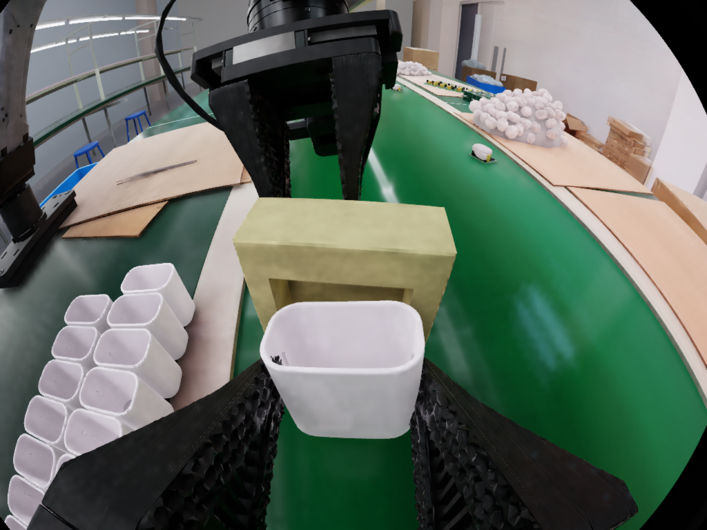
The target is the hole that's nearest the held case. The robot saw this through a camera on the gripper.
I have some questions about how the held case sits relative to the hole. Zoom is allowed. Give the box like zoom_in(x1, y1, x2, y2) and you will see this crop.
zoom_in(170, 200, 460, 490)
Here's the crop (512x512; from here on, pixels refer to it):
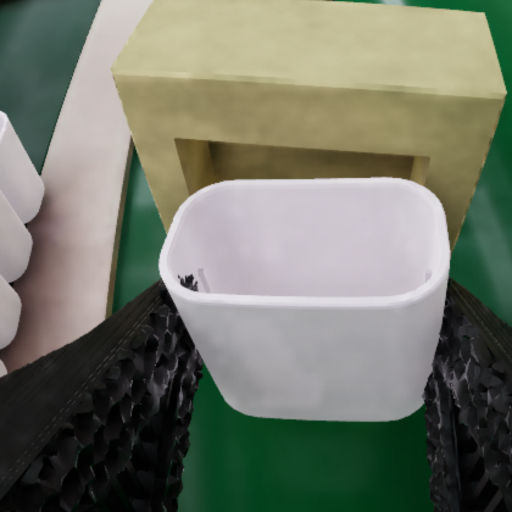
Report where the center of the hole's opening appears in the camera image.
(301, 220)
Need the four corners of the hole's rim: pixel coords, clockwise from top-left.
(173, 137), (430, 156), (400, 279), (209, 262)
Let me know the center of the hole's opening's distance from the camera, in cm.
11.0 cm
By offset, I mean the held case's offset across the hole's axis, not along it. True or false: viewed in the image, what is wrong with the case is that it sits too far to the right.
True
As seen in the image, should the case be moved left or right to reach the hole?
Left
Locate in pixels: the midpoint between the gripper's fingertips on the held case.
(313, 295)
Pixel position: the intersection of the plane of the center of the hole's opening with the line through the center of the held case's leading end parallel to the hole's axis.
(324, 225)
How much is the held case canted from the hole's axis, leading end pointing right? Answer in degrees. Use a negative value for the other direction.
0
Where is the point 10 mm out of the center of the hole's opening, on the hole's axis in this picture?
(295, 261)
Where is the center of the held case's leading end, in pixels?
(321, 257)
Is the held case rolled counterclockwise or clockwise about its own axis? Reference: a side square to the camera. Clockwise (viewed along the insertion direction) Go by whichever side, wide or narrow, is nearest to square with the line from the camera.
Counterclockwise
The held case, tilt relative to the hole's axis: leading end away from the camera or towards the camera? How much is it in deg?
9° away
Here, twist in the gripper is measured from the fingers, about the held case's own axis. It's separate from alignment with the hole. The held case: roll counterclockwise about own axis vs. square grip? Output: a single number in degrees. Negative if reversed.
7
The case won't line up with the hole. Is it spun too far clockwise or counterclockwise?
It's spun 6° too far counterclockwise.
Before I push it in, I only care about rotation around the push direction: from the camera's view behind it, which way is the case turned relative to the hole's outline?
Counterclockwise
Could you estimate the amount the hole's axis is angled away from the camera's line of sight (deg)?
55
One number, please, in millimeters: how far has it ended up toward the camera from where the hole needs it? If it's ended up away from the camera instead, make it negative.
-1 mm
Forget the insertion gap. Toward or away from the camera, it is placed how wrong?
Too far away from the camera
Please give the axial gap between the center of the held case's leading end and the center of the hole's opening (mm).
8
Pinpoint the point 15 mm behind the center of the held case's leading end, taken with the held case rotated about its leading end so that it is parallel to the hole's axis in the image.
(313, 325)
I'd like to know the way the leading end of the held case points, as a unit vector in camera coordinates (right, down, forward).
[0.07, -0.56, 0.83]
